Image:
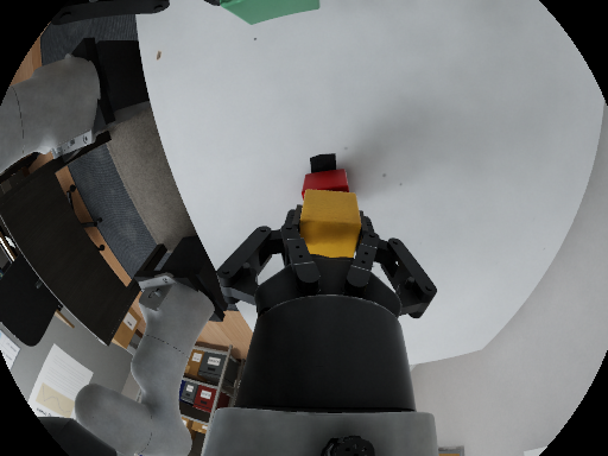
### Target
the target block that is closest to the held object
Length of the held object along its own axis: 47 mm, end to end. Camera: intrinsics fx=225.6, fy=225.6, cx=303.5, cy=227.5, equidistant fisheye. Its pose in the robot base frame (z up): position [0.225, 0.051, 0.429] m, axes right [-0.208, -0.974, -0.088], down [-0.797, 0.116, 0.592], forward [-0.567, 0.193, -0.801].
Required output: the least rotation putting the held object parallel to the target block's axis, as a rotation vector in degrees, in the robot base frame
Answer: [1, 4, 0]

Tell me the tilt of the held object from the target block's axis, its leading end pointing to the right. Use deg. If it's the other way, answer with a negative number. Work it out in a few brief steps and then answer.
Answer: Leading end at (328, 210)
30 mm back along its center line: (328, 230)
If it were straight, that would be at (329, 229)
The difference has a component of 0.4 px to the left
At about 1.15 px/mm, that's 0.4 / 1.15 = 0.3 mm
Its rear end leans asin(0.3 / 30) = 1° that way, so its leading end points to the right
So: 1

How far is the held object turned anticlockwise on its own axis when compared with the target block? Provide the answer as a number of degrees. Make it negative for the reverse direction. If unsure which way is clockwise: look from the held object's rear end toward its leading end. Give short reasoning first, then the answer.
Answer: Across its leading end, its midline runs from (305, 208) to (352, 212)
Matched to the target block, that would run from (305, 213) to (352, 208)
So it's rolled about 13° clockwise
So: -13

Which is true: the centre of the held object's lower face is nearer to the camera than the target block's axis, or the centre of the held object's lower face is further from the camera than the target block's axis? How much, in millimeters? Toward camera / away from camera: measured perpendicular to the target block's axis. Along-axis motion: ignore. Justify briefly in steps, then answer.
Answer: Leading end at (328, 210), target block at (328, 209)
Gap along the axis ≈ 7.7 mm
Pushed straight on, it lands at (328, 206)
Its miss has a component of 3.0 px nearer to the camera
Scale that way ≈ 0.85 px/mm
Offset = 3.0 / 0.85 = 3.5 mm
So: 3.5 mm nearer

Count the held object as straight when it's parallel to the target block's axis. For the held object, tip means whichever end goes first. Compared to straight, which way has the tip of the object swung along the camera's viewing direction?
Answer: Toward the camera

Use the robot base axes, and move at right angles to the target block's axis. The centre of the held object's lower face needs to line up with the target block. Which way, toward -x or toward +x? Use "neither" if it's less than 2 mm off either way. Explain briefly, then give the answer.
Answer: Move to the right ≈ -0.8 mm, along [-0.15, -0.99, 0.00]
Move further from the camera ≈ 3.6 mm, along [-0.99, 0.15, 0.00]
x: -0.8 × -0.15 + 3.6 × -0.99 = -3.4 mm
So: -x

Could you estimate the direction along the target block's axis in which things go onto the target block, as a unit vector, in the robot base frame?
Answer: [0.00, 0.00, -1.00]

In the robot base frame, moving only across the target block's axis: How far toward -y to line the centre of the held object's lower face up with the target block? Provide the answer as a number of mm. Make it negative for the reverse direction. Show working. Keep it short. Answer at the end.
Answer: Move to the right ≈ -0.8 mm, along [-0.15, -0.99, 0.00]
Move further from the camera ≈ 3.6 mm, along [-0.99, 0.15, 0.00]
y: -0.8 × -0.99 + 3.6 × 0.15 = 1.3 mm
So: -1.3

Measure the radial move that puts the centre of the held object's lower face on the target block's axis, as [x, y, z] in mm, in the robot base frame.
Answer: [-3.4, 1.3, 0.0]

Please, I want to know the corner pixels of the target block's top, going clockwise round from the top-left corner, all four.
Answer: (300, 192), (348, 185), (352, 225), (310, 230)

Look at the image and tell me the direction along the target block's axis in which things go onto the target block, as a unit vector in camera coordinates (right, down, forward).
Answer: [0.09, -0.59, 0.80]
